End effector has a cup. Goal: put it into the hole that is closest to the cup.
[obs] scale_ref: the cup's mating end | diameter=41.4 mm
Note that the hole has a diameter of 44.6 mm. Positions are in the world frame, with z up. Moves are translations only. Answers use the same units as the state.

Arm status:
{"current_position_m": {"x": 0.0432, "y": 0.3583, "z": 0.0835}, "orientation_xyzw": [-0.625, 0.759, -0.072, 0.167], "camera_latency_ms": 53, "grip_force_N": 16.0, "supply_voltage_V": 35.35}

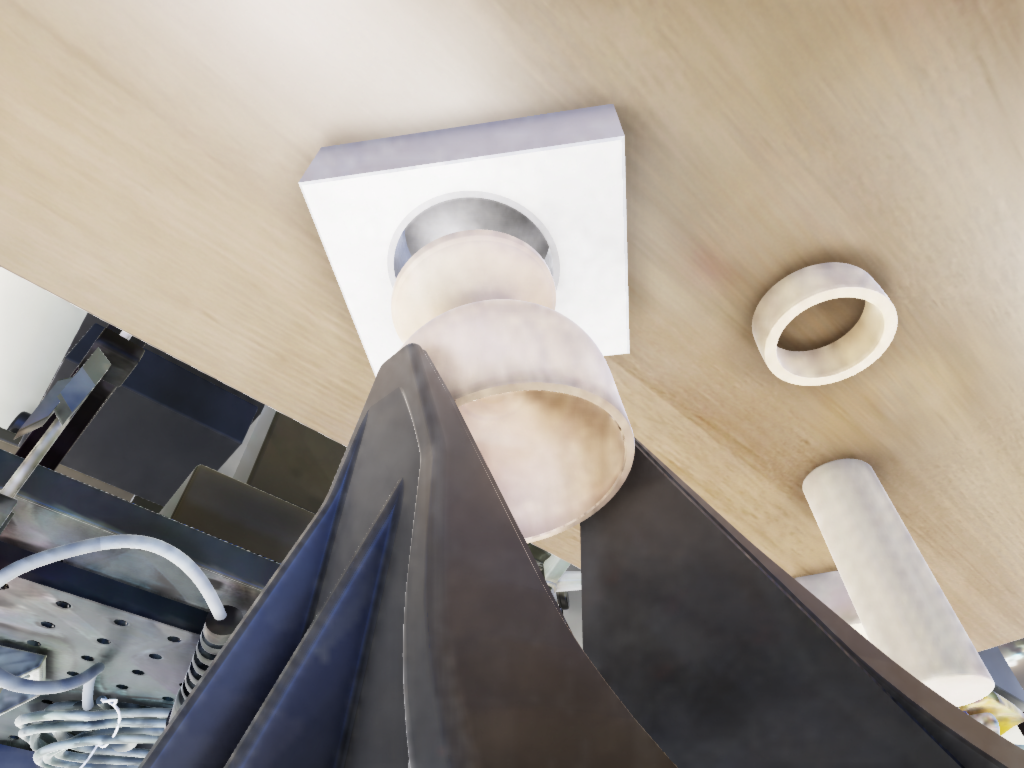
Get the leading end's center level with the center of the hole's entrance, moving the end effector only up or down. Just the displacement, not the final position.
{"x": 0.0000, "y": 0.0000, "z": -0.0191}
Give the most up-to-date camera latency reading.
53 ms
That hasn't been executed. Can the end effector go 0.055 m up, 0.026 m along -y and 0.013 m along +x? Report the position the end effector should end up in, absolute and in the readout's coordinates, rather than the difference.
{"x": 0.0562, "y": 0.3323, "z": 0.1385}
